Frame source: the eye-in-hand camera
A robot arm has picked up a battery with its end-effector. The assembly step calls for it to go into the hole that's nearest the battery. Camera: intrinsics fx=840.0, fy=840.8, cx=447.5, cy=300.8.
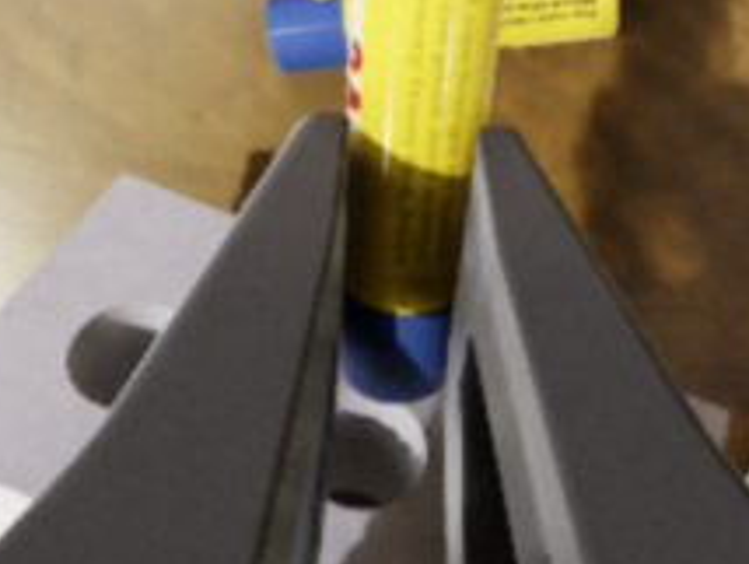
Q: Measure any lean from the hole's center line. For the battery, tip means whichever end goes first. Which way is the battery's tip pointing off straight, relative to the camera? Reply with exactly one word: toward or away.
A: toward
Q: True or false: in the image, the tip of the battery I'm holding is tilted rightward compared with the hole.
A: True
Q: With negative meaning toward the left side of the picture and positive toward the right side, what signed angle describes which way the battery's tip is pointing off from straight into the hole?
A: +5°
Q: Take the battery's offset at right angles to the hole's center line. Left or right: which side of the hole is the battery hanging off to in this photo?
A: right
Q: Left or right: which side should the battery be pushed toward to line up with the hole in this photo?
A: left
